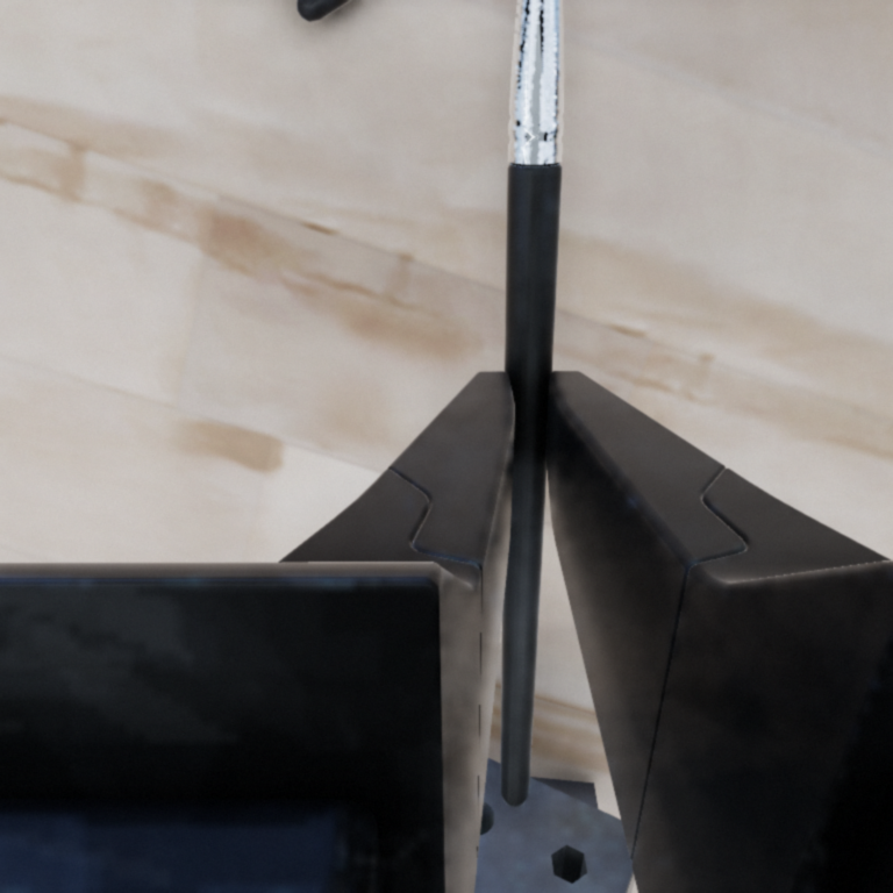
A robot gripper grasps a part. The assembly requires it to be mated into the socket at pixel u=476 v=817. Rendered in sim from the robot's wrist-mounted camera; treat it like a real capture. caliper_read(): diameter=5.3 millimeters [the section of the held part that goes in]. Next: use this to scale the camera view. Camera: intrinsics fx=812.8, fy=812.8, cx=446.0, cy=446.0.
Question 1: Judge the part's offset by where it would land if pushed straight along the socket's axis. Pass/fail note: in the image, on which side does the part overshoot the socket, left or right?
Right
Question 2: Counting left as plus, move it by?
6.7 mm
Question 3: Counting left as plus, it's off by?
-6.7 mm
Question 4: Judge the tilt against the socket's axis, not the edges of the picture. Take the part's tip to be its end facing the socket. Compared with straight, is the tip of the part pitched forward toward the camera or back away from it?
The tip is pitched forward toward the camera.
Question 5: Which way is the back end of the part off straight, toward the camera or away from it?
Away from the camera, by 11°.
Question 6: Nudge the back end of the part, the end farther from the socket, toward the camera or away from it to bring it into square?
Toward the camera
